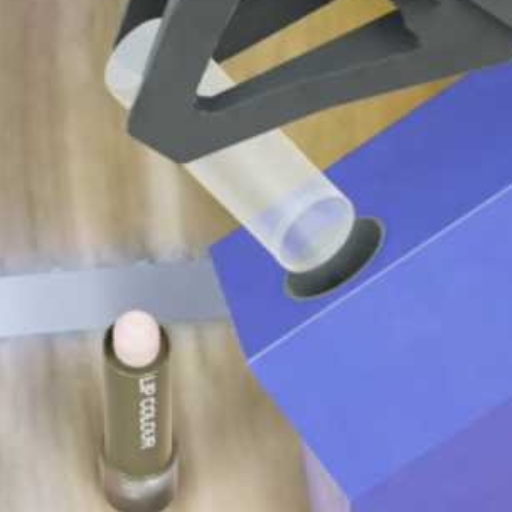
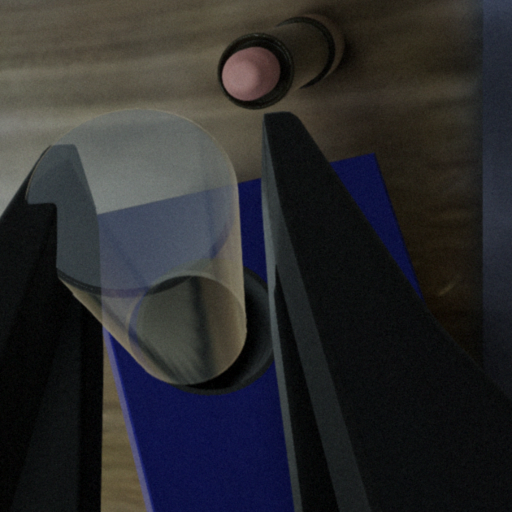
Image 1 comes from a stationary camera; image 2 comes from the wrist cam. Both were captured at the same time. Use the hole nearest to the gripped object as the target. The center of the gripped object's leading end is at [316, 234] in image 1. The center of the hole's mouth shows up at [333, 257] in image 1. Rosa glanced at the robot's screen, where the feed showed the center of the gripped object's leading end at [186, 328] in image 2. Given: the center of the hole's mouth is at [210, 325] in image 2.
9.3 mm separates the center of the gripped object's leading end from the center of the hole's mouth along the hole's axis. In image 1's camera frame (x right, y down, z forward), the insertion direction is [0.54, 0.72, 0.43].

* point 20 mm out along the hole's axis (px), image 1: [282, 186]
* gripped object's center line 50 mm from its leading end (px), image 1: [168, 81]
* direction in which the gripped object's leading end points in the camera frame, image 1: [0.59, 0.58, 0.56]
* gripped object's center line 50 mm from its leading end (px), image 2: [149, 228]
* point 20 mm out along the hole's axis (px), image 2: [228, 306]
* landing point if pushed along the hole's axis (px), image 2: [181, 336]
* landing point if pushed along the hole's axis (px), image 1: [340, 266]
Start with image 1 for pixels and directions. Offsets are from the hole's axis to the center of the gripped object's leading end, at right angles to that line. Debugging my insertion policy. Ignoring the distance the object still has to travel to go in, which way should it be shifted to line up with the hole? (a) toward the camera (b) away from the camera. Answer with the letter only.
b
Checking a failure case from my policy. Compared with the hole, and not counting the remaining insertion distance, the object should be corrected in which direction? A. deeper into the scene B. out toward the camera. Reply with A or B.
A
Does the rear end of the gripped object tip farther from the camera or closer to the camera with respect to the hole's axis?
closer
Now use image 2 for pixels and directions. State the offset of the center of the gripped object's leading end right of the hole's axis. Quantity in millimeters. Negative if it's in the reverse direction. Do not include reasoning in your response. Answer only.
-5.4
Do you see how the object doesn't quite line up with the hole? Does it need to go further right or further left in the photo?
It needs to go further right.
